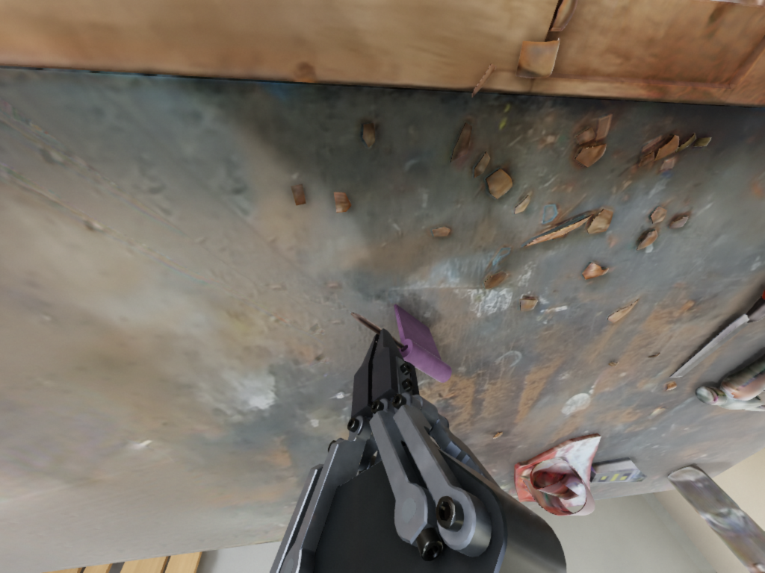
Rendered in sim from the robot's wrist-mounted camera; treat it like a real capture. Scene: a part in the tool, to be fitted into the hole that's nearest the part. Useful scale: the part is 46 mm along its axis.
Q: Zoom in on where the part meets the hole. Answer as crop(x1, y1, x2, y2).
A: crop(340, 290, 440, 390)
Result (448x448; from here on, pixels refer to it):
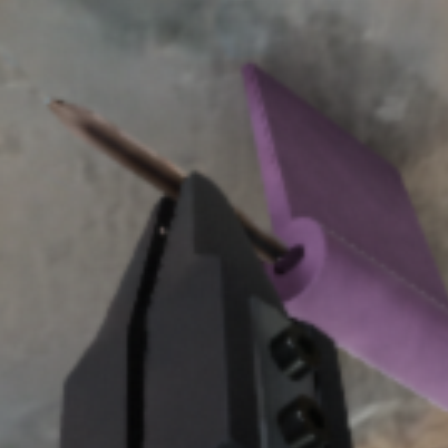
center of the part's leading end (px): (279, 254)
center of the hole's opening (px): (289, 260)
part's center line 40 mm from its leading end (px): (81, 122)
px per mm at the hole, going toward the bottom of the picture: 6.6
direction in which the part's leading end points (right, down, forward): [0.74, 0.56, 0.38]
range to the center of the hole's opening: 18.1 cm
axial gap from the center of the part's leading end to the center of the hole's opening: 0.2 mm
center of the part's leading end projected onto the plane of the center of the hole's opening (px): (280, 255)
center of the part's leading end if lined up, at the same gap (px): (288, 259)
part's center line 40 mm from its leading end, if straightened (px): (85, 130)

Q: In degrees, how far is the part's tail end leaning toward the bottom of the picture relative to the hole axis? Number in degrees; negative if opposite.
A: -1

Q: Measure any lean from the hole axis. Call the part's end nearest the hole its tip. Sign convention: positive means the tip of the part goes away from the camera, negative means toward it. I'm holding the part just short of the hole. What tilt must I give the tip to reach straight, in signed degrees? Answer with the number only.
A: 4

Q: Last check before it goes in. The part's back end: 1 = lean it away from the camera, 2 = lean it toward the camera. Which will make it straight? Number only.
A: 2

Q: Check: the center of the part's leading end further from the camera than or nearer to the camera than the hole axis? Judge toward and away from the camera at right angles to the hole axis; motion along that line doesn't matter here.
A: further

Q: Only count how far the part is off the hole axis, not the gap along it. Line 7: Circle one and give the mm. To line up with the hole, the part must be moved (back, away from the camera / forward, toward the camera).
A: Forward, toward the camera, 2.4 mm
